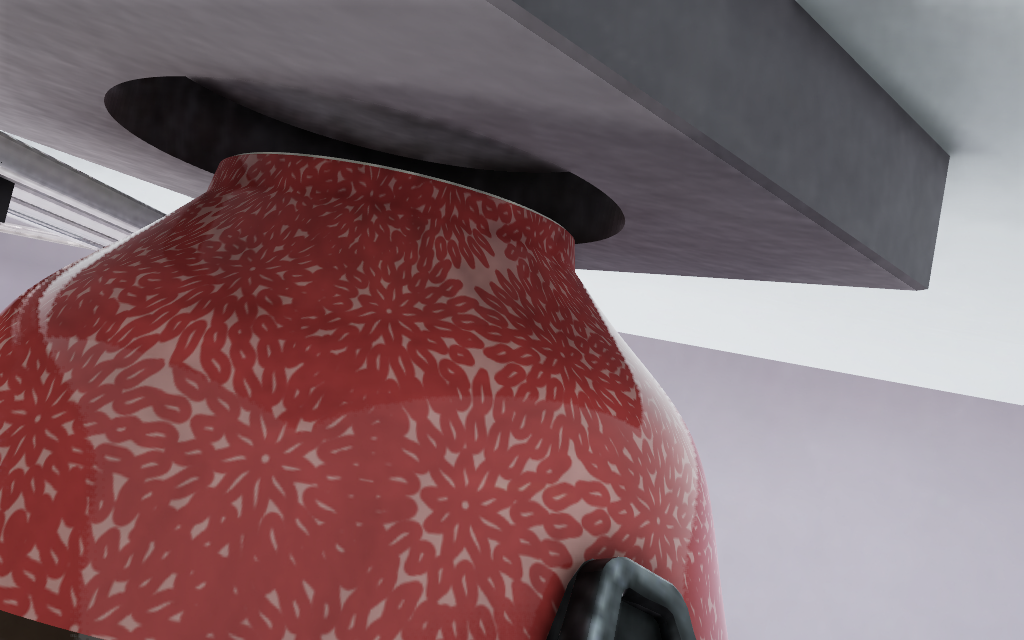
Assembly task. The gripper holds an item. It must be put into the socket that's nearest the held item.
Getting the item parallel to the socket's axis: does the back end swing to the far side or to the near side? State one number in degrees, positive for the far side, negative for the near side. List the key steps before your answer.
Leading end at (399, 206)
50 mm back along its center line: (329, 544)
If it were straight, that would be at (325, 544)
The difference has a component of 0.5 px to the far side
At about 0.86 px/mm, that's 0.5 / 0.86 = 0.6 mm
Its back end leans asin(0.6 / 50) = 1° that way, so its leading end points to the near side
Answer: -1
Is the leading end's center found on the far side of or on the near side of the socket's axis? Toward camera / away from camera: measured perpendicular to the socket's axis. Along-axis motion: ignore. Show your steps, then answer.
Leading end at (399, 206), socket at (371, 175)
Gap along the axis ≈ 2.5 mm
Pushed straight in, it lands at (403, 190)
Its miss has a component of 6.7 px to the far side
Scale that way ≈ 1.43 px/mm
Offset = 6.7 / 1.43 = 4.7 mm
Answer: Far side
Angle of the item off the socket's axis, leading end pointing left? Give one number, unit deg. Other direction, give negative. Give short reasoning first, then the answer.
Leading end at (399, 206)
50 mm back along its center line: (329, 544)
If it were straight, that would be at (325, 544)
The difference has a component of 4.5 px right
At about 7.07 px/mm, that's 4.5 / 7.07 = 0.6 mm
Its back end leans asin(0.6 / 50) = 1° that way, so its leading end points left
Answer: 1
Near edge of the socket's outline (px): (381, 105)
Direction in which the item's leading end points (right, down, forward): [0.19, -0.98, 0.10]
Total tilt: 1°
